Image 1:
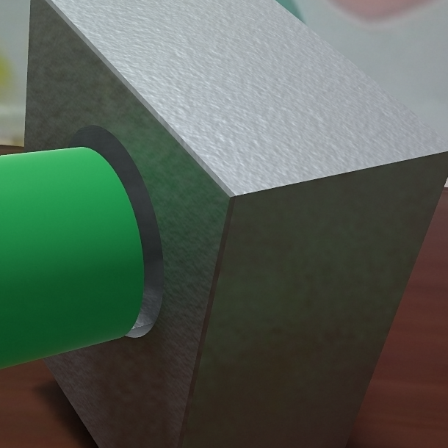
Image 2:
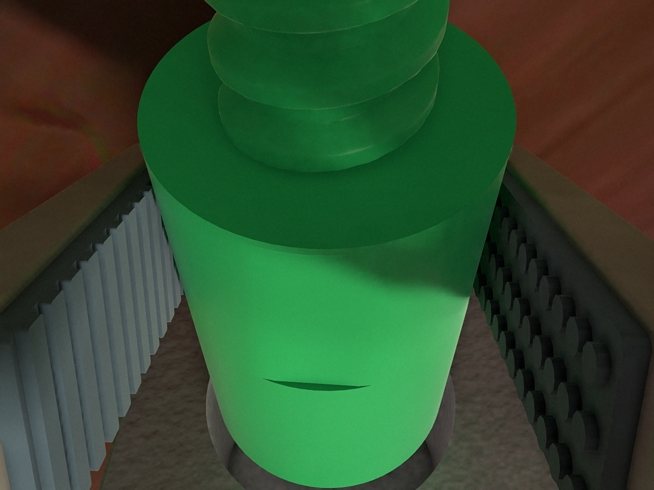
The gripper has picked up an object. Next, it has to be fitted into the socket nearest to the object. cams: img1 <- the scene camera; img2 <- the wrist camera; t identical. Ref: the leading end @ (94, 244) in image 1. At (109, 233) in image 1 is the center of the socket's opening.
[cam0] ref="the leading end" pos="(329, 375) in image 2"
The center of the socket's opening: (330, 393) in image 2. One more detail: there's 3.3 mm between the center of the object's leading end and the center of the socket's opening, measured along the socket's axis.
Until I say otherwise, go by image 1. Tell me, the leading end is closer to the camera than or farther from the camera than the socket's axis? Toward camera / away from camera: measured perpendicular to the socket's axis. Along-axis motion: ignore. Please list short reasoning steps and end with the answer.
Image 1: leading end at (94, 244), socket at (109, 233)
Image 2: leading end at (329, 375), socket at (330, 393)
Let g be the gap along the axis, d the offset away from image 1's camera, and s the offset downward in image 1
s ≈ 1.7 mm
In image 1 it looks 3.4 mm out along the axis: 0.92 g + 0.4 d = 3.4
In image 2 it looks -0.2 mm across the axis (right is positive): 0.79 d - 0.62 s = -0.2
Solving: g = 3.2 mm, d = 1.1 mm
Final answer: Farther

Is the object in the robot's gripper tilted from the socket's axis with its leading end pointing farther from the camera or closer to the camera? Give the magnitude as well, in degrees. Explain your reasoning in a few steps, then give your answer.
Leading end at (94, 244)
10 mm back along its center line: (50, 252)
If it were straight, that would be at (49, 254)
The difference has a component of 0.6 px closer to the camera
At about 1.72 px/mm, that's 0.6 / 1.72 = 0.3 mm
Its back end leans asin(0.3 / 10) = 2° that way, so its leading end points farther from the camera
Final answer: Farther, 2°

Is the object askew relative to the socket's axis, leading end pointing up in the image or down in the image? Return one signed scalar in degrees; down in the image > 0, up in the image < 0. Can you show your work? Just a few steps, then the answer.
Leading end at (94, 244)
10 mm back along its center line: (50, 252)
If it were straight, that would be at (49, 254)
The difference has a component of 1.8 px up in the image
At about 4.79 px/mm, that's 1.8 / 4.79 = 0.4 mm
Its back end leans asin(0.4 / 10) = 2° that way, so its leading end points down in the image
Final answer: 2
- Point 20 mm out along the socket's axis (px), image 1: (17, 253)
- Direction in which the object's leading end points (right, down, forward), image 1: [0.73, -0.18, 0.66]
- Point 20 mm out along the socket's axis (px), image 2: (330, 335)
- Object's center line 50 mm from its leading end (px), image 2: (327, 200)
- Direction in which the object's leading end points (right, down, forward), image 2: [0.01, 0.61, 0.79]
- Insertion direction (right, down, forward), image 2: [0.00, 0.65, 0.76]
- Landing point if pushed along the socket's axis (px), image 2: (329, 384)
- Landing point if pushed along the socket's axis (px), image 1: (109, 241)

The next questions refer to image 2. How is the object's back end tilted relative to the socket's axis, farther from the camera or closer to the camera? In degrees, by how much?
Closer, 3°
